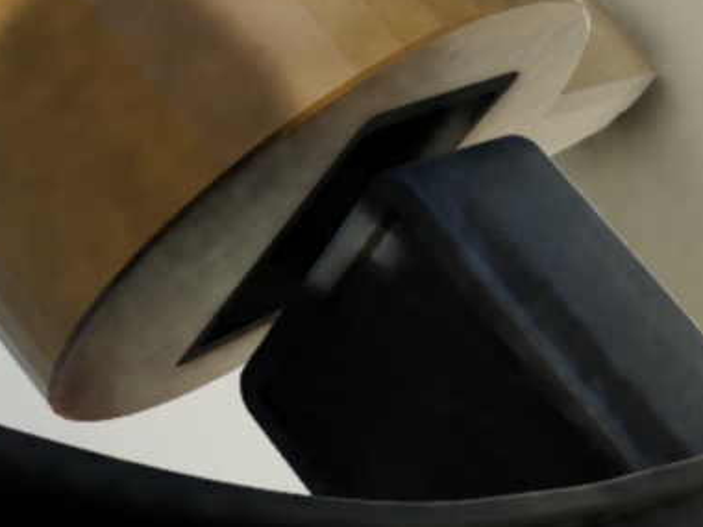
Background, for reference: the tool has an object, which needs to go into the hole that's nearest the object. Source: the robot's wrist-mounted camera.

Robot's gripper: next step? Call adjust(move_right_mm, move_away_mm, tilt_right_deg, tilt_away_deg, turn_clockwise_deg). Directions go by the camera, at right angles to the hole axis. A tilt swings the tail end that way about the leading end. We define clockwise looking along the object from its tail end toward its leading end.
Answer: adjust(0.1, 8.3, -1, 6, 0)
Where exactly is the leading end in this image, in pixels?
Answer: [371, 252]
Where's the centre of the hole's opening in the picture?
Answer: [346, 220]
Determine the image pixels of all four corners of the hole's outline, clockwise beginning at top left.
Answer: [364, 132], [502, 87], [334, 284], [194, 351]
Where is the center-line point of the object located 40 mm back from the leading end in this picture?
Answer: [550, 469]
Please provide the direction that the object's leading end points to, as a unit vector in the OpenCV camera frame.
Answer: [-0.65, -0.74, 0.19]
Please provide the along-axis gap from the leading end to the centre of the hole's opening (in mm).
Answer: 7.9 mm
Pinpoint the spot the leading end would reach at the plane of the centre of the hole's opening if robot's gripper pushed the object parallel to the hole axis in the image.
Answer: [337, 209]
